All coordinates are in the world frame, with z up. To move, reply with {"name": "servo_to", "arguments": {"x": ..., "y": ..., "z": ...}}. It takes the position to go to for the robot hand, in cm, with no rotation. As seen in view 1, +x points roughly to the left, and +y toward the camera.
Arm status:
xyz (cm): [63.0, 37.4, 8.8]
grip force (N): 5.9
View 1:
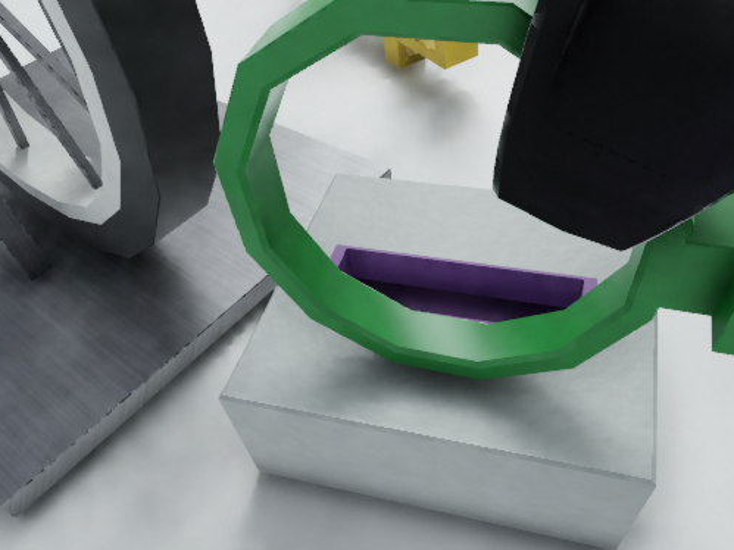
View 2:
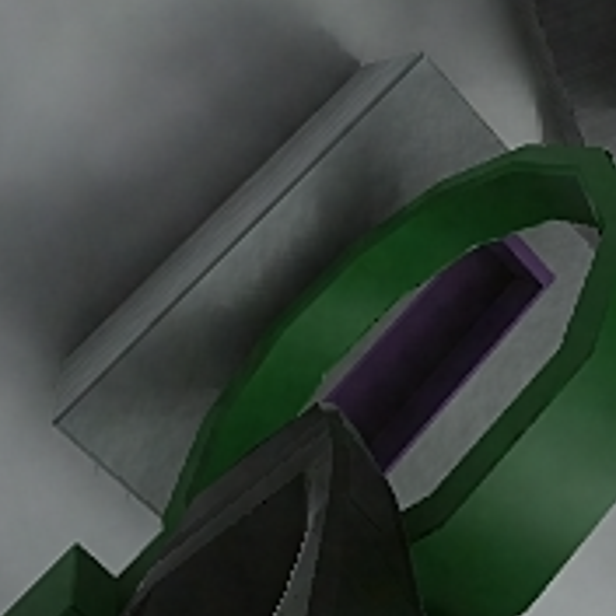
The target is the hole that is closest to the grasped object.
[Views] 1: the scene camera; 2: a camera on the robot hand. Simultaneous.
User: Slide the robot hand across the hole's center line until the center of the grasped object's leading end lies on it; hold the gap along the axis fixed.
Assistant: {"name": "servo_to", "arguments": {"x": 62.7, "y": 35.3, "z": 8.8}}
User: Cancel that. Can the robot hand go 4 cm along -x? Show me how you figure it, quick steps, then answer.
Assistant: Now at [63.0, 37.4, 8.8]
Move by [-4.0, 0.0, 0.0]
x: 63.0 - 4.0 = 59.0
y: 37.4 + 0.0 = 37.4
z: 8.8 + 0.0 = 8.8
Answer: {"name": "servo_to", "arguments": {"x": 59.0, "y": 37.4, "z": 8.8}}
